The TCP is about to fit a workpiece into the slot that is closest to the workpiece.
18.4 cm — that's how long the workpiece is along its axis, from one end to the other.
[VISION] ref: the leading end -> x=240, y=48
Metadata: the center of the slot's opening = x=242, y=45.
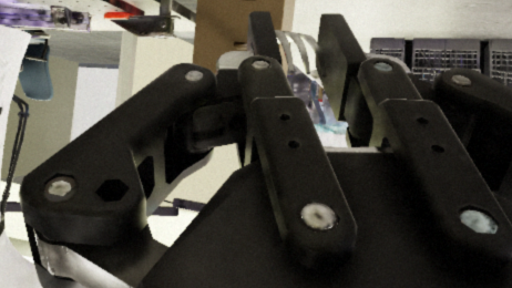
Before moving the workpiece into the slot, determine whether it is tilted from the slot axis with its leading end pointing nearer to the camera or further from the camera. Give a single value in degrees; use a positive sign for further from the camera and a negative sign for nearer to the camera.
+24
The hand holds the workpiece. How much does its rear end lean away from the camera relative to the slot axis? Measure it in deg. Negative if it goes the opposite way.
-24
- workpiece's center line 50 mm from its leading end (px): x=249, y=45
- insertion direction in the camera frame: [0.38, -0.12, 0.92]
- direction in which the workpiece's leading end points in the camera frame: [-0.02, 0.01, 1.00]
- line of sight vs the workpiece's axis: 7°
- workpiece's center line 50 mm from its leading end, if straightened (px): x=217, y=56
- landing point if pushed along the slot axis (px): x=241, y=48
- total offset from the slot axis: 2.4 mm
